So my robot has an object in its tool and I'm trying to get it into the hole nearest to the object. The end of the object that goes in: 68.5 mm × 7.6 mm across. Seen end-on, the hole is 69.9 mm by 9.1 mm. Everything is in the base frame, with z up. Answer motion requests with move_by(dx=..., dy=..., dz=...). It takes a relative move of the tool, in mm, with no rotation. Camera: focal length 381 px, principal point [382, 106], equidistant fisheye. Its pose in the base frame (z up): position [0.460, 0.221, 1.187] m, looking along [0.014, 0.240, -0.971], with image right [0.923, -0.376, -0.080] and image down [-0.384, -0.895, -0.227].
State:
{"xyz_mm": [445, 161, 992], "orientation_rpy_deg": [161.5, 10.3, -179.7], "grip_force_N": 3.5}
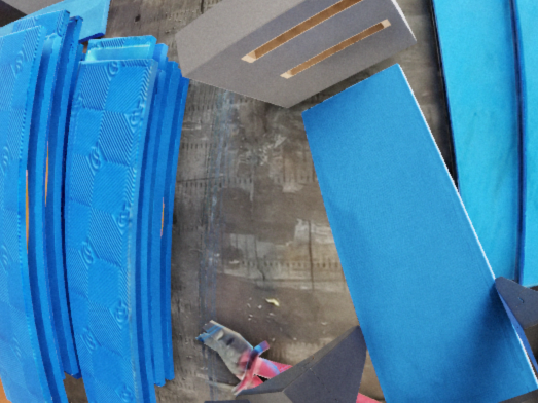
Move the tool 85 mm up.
move_by(dx=0, dy=0, dz=85)
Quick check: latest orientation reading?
[161.5, 10.3, -179.7]
